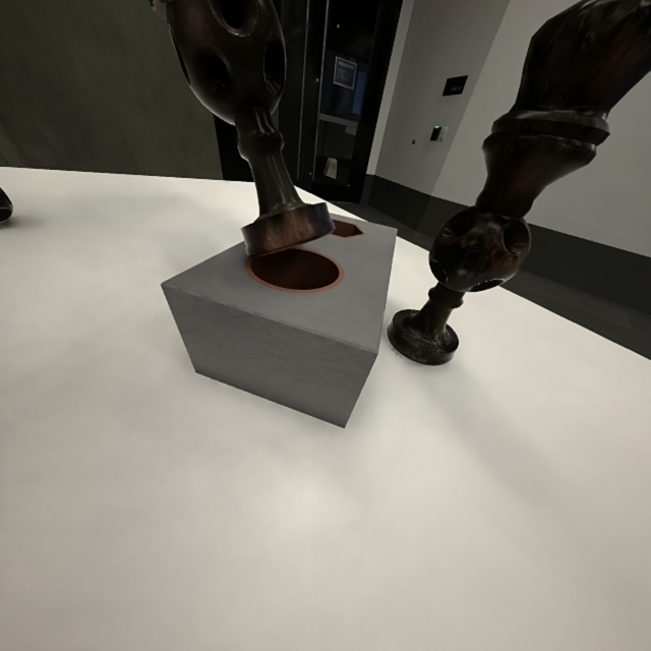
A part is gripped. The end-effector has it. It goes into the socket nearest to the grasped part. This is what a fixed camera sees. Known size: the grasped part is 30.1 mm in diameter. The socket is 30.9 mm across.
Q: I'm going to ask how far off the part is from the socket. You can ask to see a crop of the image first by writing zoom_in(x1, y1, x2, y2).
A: zoom_in(150, 0, 550, 400)
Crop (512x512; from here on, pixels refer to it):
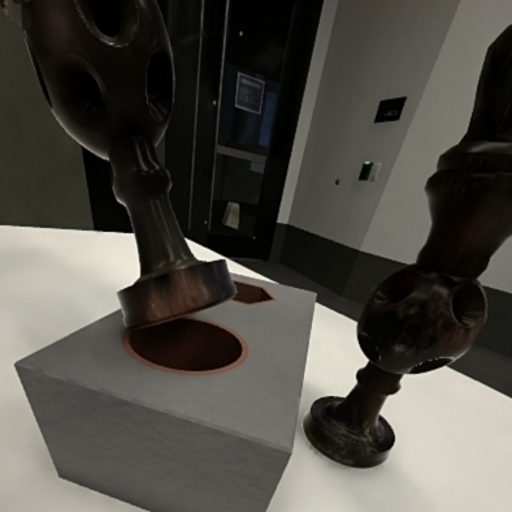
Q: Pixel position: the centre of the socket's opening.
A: (187, 341)
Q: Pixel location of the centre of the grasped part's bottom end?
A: (183, 313)
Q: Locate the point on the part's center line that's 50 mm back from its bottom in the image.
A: (94, 40)
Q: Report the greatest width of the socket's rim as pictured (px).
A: 114 px
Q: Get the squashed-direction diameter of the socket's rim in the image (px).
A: 52 px
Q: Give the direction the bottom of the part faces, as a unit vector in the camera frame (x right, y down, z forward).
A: [0.27, 0.87, 0.42]
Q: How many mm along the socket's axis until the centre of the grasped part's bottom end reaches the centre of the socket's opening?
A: 7 mm
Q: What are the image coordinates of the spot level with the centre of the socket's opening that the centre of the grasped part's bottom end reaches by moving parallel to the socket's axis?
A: (181, 337)
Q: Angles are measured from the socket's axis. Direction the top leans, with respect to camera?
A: Away from the camera.
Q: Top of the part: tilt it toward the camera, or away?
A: Toward
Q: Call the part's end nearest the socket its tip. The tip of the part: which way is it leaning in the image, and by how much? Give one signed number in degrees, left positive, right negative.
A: -22°
